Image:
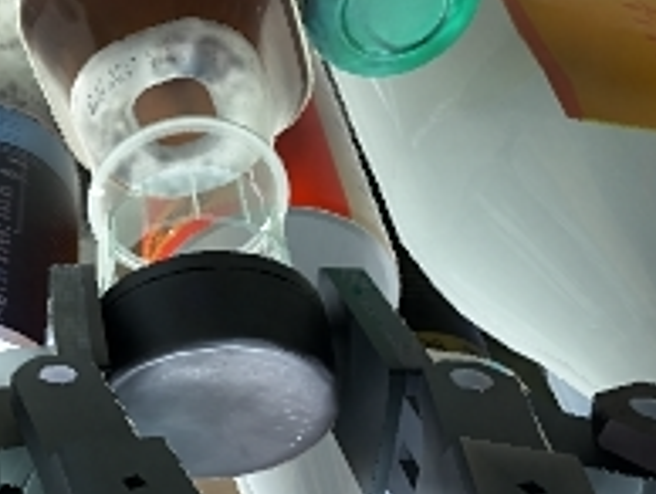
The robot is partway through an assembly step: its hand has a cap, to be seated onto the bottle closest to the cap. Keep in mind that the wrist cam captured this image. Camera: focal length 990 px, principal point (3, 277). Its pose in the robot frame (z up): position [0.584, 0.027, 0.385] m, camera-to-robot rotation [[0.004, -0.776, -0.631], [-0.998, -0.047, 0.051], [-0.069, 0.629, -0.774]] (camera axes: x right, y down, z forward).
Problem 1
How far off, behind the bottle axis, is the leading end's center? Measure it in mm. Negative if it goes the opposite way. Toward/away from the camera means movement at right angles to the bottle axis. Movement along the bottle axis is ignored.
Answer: -0.1
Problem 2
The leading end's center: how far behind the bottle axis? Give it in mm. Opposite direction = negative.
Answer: -0.1
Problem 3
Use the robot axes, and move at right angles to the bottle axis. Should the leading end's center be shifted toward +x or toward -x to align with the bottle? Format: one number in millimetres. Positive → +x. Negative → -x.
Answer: -0.2
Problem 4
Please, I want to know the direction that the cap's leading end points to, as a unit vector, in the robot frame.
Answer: [0.14, 0.04, -0.99]
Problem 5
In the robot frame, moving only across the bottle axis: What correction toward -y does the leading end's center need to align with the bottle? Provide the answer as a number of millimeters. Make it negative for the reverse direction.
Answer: -0.4
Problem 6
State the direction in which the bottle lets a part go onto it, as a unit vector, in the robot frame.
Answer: [0.00, 0.00, -1.00]
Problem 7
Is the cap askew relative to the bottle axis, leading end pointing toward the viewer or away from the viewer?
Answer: toward
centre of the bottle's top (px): (196, 292)
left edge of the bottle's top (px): (98, 304)
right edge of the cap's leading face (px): (325, 315)
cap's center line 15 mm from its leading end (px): (213, 402)
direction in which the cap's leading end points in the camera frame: [0.03, -0.73, 0.68]
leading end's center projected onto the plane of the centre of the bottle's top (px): (198, 291)
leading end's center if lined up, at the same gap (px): (201, 330)
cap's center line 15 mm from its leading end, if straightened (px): (211, 394)
